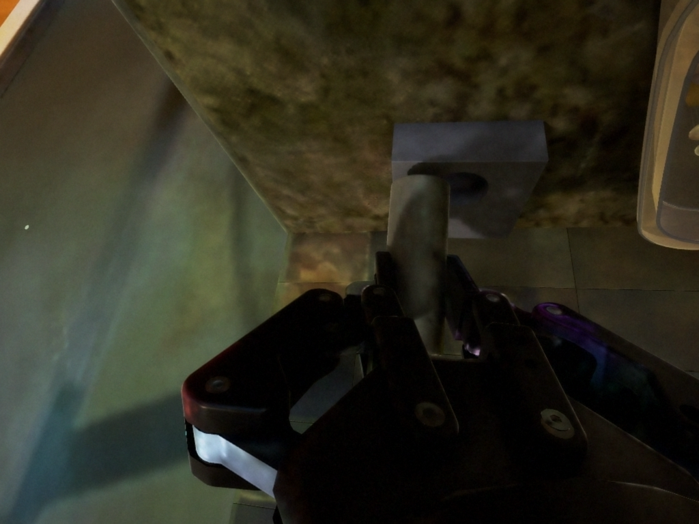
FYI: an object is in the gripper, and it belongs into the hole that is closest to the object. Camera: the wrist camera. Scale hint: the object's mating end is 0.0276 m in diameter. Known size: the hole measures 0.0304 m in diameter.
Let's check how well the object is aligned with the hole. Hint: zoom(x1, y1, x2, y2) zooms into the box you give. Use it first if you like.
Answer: zoom(260, 60, 580, 380)
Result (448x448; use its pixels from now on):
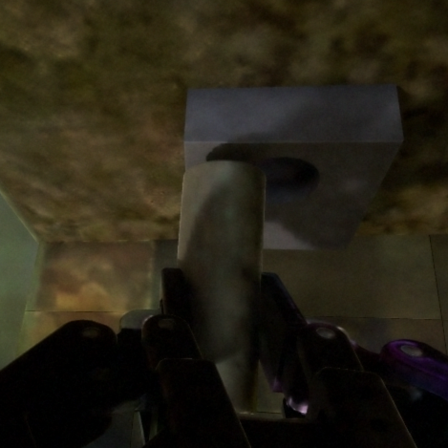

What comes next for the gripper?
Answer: Tilt the object's rear end 2° right and 12° toward the camera, pivoting on its leading end. Shift the object 19 mm right and 21 mm away from the camera. Then push it straight in.

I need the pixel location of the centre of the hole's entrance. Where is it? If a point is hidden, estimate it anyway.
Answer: [277, 182]

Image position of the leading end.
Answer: [224, 176]

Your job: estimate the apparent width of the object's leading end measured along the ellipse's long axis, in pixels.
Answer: 82

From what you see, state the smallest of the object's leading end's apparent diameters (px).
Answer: 34

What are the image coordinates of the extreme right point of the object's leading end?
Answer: [266, 176]

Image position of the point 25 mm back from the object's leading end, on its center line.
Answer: [220, 247]

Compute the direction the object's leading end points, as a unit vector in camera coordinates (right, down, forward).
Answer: [0.09, -0.97, 0.21]

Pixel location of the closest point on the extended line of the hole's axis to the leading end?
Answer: [277, 208]

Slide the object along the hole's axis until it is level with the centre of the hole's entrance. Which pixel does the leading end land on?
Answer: [225, 148]

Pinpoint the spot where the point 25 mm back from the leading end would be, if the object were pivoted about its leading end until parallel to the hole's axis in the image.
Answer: [222, 241]

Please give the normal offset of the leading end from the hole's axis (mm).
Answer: 28
